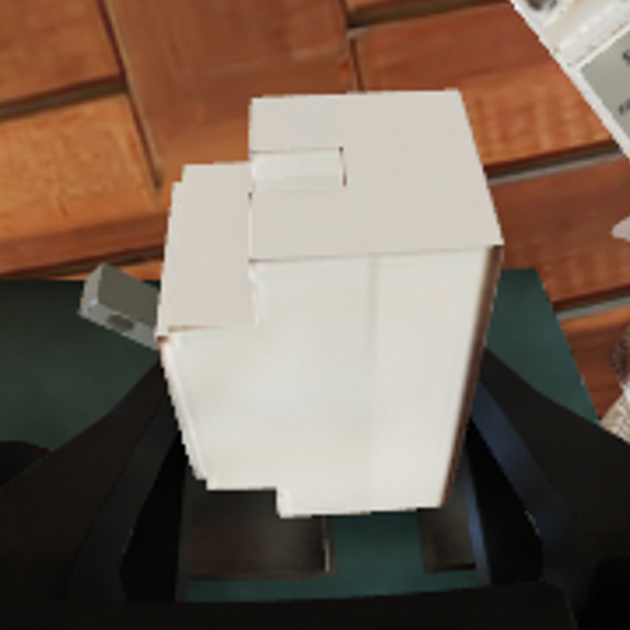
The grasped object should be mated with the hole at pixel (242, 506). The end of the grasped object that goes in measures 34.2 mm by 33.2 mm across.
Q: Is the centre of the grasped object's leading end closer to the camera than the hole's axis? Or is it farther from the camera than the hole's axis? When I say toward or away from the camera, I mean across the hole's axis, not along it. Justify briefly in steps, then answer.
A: Leading end at (358, 441), hole at (242, 506)
Gap along the axis ≈ 8.9 mm
Pushed straight in, it lands at (357, 469)
Its miss has a component of 33.6 px farther from the camera
Scale that way ≈ 3.49 px/mm
Offset = 33.6 / 3.49 = 9.6 mm
=> Farther
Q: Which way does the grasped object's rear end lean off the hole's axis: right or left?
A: Left
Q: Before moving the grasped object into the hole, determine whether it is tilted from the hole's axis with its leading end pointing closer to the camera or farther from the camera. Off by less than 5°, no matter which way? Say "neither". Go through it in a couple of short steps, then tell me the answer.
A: Leading end at (358, 441)
50 mm back along its center line: (361, 293)
If it were straight, that would be at (362, 238)
The difference has a component of 45.2 px closer to the camera
At about 3.32 px/mm, that's 45.2 / 3.32 = 13.6 mm
Its rear end leans asin(13.6 / 50) = 16° that way, so its leading end points farther from the camera
=> Farther
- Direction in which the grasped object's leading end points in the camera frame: [0.03, 0.74, 0.68]
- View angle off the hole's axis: 41°
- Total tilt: 16°
